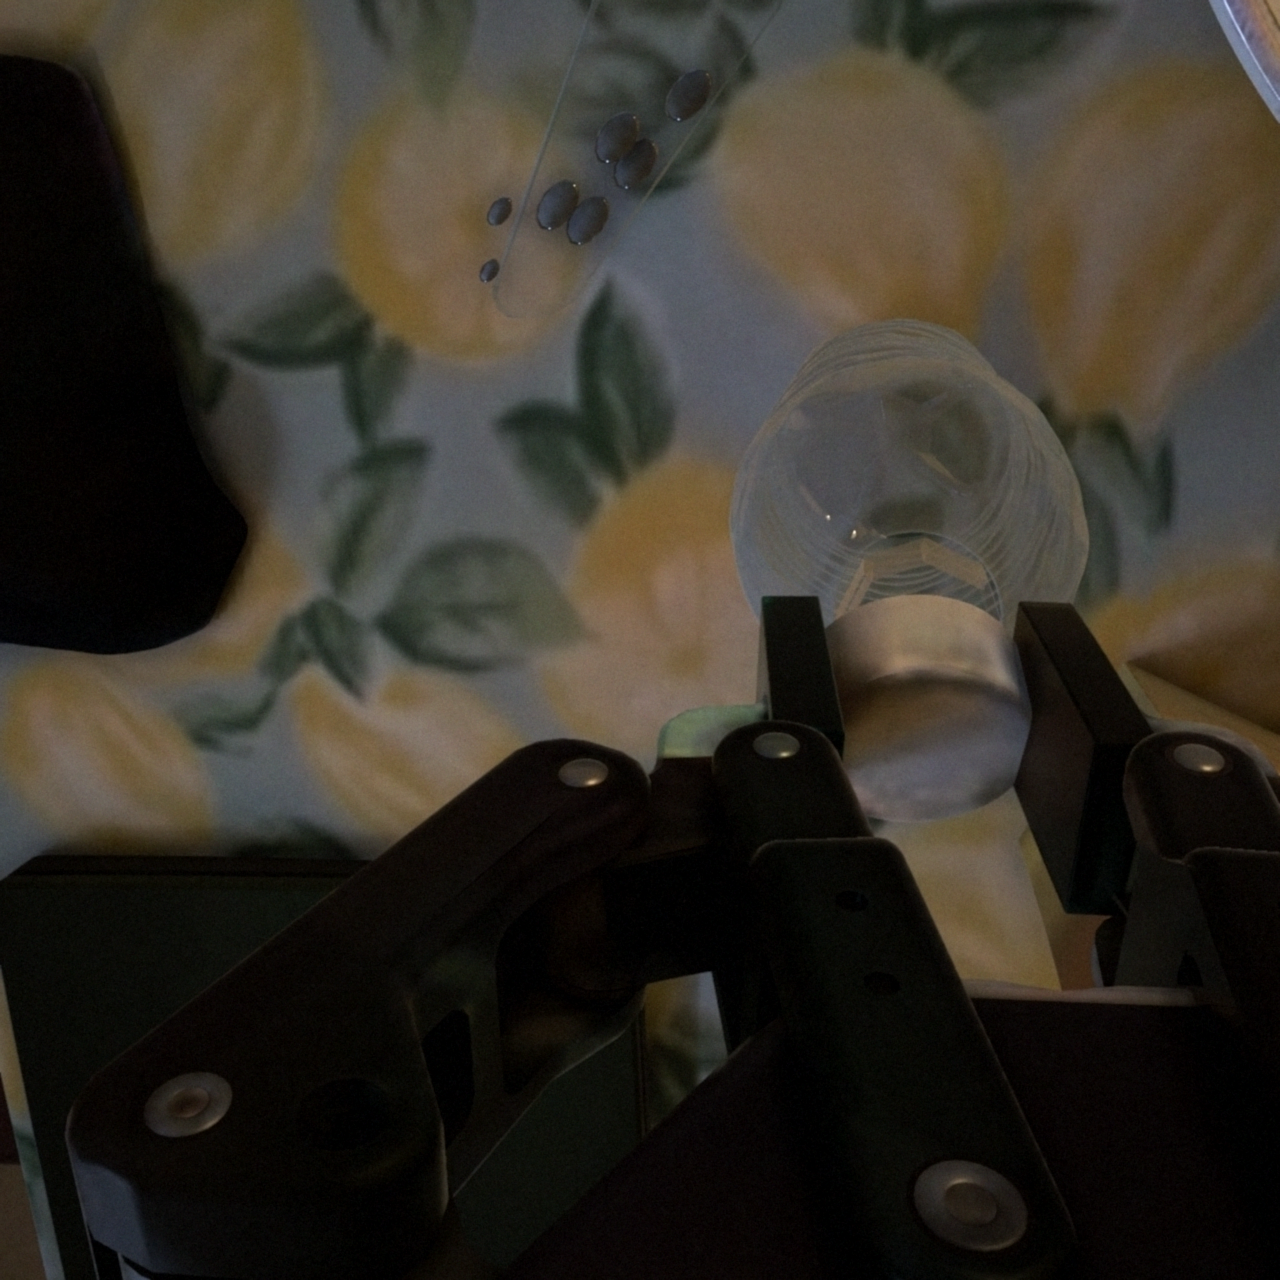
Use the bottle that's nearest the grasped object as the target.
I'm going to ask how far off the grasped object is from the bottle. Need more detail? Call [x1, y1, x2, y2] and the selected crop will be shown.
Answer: [780, 470, 1120, 810]
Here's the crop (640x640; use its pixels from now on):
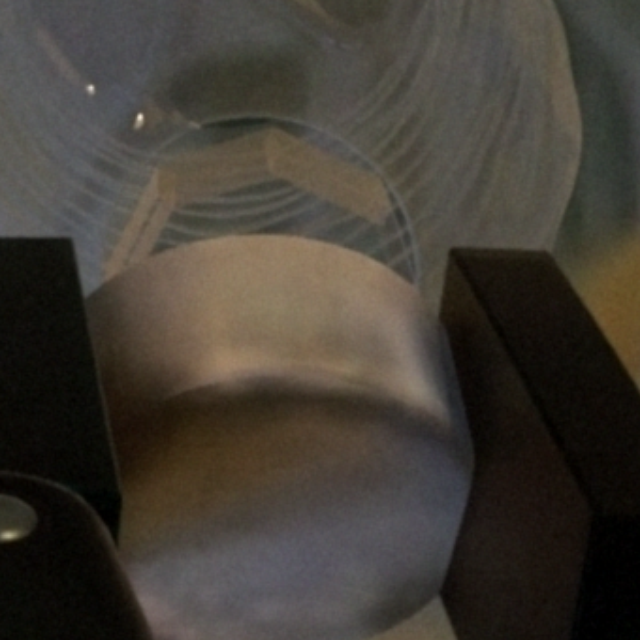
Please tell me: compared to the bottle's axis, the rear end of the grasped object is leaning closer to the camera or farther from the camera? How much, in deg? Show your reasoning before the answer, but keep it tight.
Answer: Leading end at [242, 381]
10 mm back along its center line: [257, 486]
If it were straight, that would be at [246, 427]
The difference has a component of 65.3 px farther from the camera
At about 14.47 px/mm, that's 65.3 / 14.47 = 4.5 mm
Its rear end leans asin(4.5 / 10) = 27° that way, so its leading end points closer to the camera
Final answer: Farther, 27°
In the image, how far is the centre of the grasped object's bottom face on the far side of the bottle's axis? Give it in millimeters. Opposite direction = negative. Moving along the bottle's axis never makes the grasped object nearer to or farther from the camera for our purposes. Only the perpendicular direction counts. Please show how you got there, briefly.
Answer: Leading end at [242, 381], bottle at [264, 311]
Gap along the axis ≈ 10.7 mm
Pushed straight on, it lands at [237, 337]
Its miss has a component of 22.1 px farther from the camera
Scale that way ≈ 13.21 px/mm
Offset = 22.1 / 13.21 = 1.7 mm
Final answer: 1.7
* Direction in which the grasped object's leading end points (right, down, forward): [0.05, -0.68, 0.74]
